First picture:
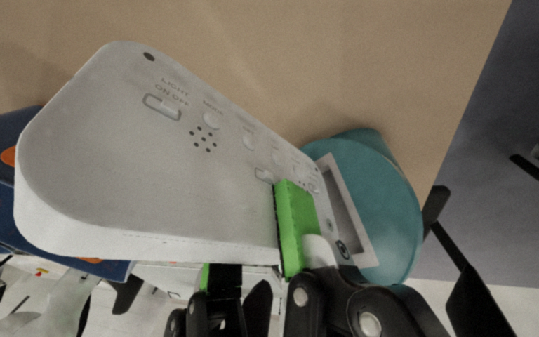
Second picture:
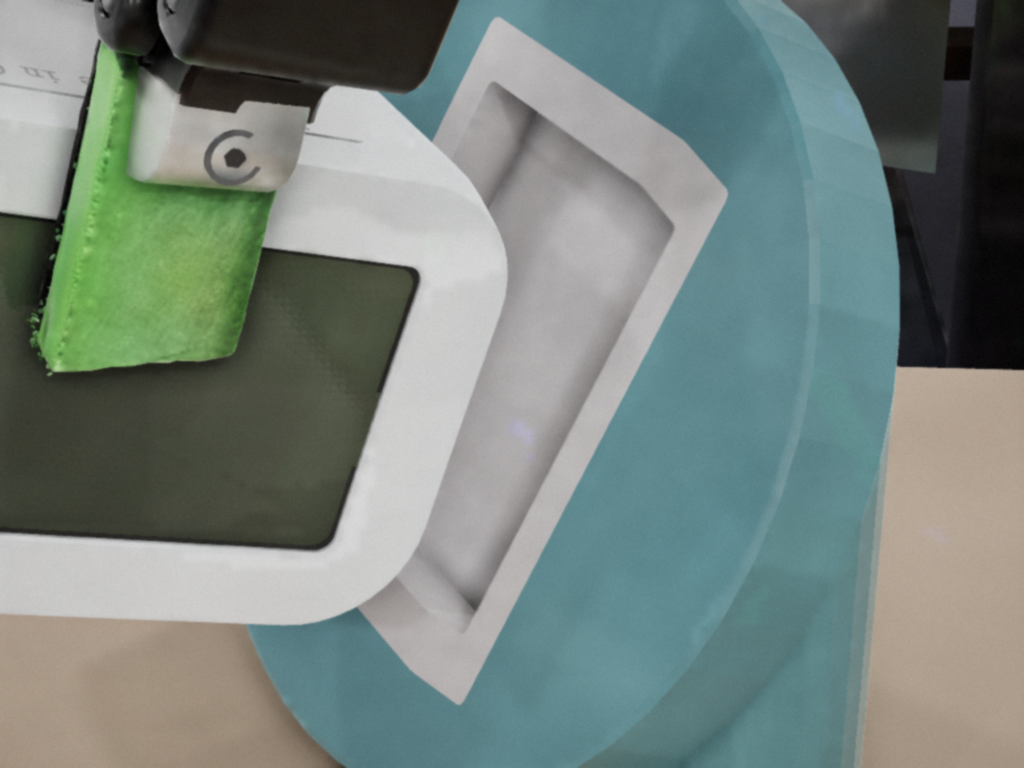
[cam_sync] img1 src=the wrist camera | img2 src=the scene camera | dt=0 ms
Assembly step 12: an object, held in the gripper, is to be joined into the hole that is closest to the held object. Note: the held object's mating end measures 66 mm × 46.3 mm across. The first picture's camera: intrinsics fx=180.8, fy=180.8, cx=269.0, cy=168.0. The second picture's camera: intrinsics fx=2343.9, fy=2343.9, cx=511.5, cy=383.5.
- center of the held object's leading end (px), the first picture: (305, 213)
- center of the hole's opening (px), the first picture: (318, 213)
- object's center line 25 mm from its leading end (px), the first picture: (285, 206)
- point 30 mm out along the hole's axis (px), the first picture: (294, 213)
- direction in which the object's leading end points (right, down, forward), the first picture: [0.69, 0.36, 0.63]
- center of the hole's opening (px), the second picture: (475, 352)
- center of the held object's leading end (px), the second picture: (407, 346)
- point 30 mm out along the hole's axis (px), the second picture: (312, 311)
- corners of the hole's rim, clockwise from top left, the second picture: (491, 75), (681, 215), (459, 646), (300, 471)
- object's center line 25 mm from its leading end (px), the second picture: (245, 328)
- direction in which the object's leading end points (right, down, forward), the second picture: [0.85, 0.09, 0.51]
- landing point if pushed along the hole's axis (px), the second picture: (479, 364)
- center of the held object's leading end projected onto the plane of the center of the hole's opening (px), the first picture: (315, 213)
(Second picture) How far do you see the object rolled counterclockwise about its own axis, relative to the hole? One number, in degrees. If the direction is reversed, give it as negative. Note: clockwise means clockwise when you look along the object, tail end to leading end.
-1
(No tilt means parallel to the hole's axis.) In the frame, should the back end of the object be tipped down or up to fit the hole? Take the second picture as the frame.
up
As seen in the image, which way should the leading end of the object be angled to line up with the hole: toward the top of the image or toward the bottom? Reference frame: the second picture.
bottom
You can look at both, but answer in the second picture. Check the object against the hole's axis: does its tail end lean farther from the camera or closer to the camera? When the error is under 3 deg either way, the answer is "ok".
farther
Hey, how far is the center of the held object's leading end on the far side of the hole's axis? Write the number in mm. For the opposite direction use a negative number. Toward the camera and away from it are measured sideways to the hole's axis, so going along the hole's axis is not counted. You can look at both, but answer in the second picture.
-1
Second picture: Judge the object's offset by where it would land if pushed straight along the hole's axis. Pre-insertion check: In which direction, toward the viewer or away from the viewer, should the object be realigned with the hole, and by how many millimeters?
Away from the viewer, 1 mm
